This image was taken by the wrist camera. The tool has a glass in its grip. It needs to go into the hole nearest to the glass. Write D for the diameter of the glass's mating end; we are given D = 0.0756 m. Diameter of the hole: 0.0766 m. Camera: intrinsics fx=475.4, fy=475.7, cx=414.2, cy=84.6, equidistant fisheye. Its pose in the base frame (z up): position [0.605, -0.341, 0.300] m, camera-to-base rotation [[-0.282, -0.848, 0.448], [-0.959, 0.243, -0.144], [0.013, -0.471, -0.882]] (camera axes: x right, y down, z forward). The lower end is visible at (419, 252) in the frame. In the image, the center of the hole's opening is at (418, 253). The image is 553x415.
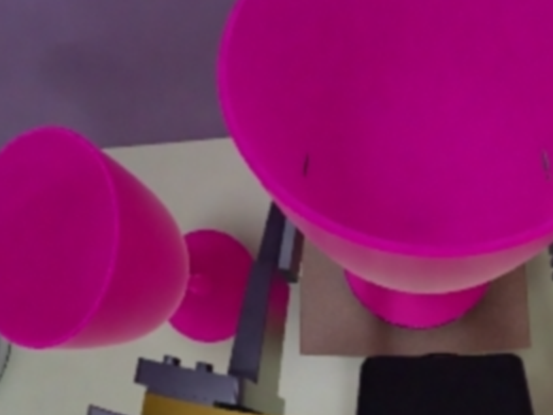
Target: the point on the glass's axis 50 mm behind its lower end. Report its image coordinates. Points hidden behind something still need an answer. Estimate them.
(421, 224)
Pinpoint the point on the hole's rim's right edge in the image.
(494, 252)
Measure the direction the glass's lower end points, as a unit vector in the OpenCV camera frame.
[-0.01, 0.55, 0.84]
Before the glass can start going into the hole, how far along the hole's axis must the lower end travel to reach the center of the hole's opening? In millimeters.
Hard to tell when looking along the axis: about 0 to 21 mm. A side view would help.
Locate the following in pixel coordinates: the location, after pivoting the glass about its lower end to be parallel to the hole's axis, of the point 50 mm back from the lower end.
(422, 235)
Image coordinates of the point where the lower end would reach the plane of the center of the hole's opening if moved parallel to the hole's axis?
(419, 253)
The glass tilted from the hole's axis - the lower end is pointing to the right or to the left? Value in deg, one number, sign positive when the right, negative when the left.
0
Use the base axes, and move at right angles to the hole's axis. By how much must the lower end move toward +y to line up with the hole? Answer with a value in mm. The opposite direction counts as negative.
0.1
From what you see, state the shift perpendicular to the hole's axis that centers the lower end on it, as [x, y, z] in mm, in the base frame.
[-0.1, 0.1, 0.0]
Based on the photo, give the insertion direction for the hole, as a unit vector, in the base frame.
[0.00, 0.00, -1.00]
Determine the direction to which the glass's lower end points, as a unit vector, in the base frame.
[-0.09, 0.02, -1.00]
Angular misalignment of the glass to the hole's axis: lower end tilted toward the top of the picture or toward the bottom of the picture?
down
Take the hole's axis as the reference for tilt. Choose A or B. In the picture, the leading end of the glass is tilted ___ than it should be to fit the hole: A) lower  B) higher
A
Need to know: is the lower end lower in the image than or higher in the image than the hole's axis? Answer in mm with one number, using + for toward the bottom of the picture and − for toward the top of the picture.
-0.1
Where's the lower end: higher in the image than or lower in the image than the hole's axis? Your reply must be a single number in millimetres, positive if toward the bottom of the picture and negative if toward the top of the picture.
-0.1
